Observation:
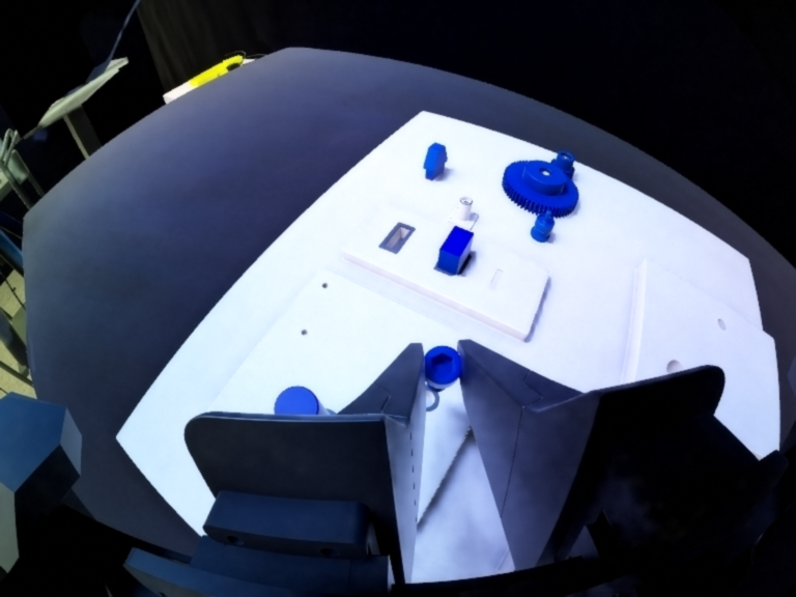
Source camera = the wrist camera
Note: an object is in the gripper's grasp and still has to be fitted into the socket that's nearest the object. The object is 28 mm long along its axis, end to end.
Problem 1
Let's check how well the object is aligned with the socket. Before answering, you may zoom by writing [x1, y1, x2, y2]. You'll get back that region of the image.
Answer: [360, 330, 470, 440]
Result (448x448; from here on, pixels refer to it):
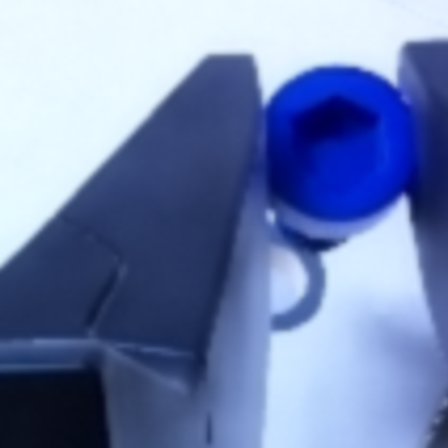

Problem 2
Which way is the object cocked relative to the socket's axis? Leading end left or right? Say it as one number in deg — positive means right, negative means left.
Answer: 0

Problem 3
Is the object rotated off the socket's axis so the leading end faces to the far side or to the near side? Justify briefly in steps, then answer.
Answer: If it were straight, the object would be seen about 20° from end-on
It's seen about 12° from end-on
Its upper end leans 20 - 12 = 8° to the near side, so its leading end points to the far side
Final answer: Far side
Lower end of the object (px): (316, 212)
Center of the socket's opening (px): (267, 277)
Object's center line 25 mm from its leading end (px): (335, 151)
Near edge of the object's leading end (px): (305, 252)
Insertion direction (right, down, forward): [0.01, 0.55, 0.83]
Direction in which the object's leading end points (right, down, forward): [0.05, 0.42, 0.90]
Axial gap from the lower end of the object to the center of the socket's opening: 24.8 mm
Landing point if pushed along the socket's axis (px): (294, 285)
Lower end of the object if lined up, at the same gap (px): (285, 203)
